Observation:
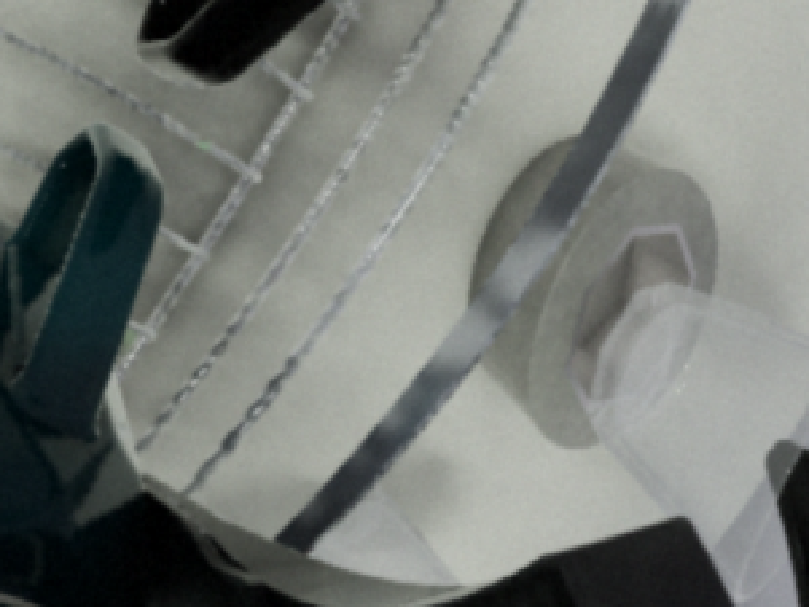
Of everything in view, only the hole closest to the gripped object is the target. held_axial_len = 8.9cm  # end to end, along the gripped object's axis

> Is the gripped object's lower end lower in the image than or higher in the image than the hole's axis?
lower
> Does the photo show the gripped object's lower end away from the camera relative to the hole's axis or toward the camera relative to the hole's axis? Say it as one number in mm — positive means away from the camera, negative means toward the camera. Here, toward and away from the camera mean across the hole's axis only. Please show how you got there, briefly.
Leading end at [637, 364], hole at [635, 320]
Gap along the axis ≈ 16.9 mm
Pushed straight in, it lands at [610, 341]
Its miss has a component of 11.6 px toward the camera
Scale that way ≈ 1.27 px/mm
Offset = 11.6 / 1.27 = 9.1 mm
=> -9.1
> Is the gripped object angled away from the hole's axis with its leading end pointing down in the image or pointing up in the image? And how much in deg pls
7° down
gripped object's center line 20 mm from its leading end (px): [673, 387]
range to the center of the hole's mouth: 31.5 cm
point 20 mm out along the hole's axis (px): [667, 346]
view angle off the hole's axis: 58°
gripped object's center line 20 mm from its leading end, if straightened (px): [669, 393]
